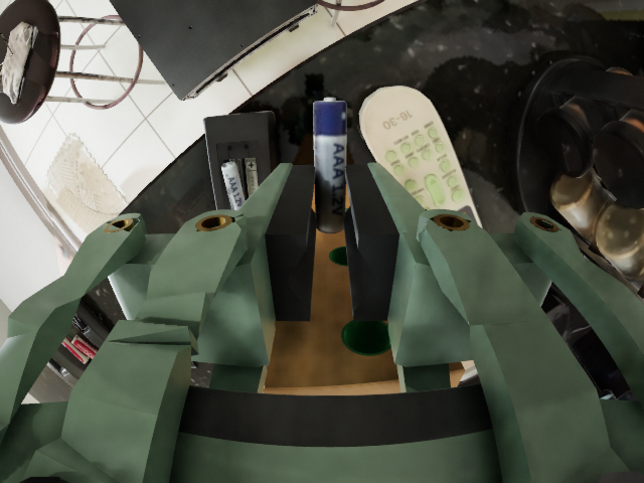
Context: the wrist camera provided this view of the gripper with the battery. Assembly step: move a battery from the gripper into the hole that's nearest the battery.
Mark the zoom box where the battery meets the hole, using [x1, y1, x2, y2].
[190, 100, 410, 320]
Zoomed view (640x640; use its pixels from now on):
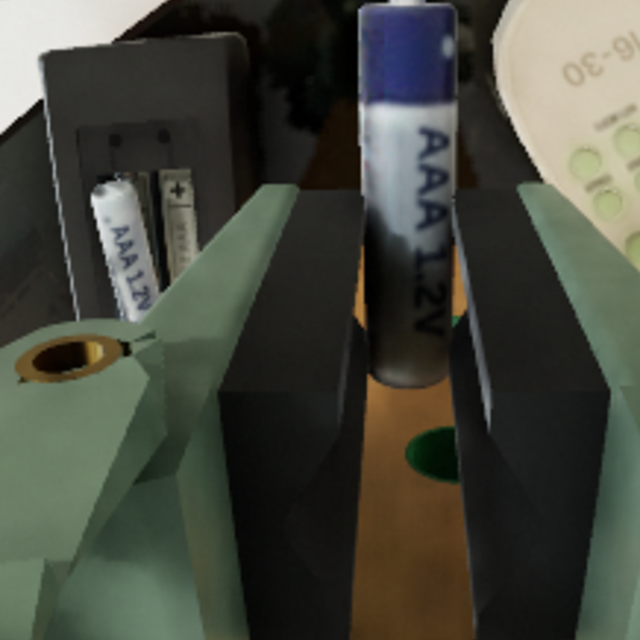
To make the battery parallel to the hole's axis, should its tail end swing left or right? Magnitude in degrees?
0°
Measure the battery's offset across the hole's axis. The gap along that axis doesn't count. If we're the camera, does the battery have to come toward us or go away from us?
away from us
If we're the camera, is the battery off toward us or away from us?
toward us
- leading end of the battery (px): (408, 374)
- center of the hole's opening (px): (460, 453)
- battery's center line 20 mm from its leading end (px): (408, 214)
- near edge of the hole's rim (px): (461, 481)
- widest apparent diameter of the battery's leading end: 86 px
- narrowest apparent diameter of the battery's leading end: 38 px
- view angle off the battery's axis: 63°
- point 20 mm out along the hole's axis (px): (466, 310)
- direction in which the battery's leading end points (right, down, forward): [0.01, 0.87, 0.49]
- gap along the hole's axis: 13 mm
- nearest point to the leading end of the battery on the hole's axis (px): (464, 366)
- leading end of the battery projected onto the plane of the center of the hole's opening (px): (408, 462)
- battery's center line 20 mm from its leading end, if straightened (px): (410, 214)
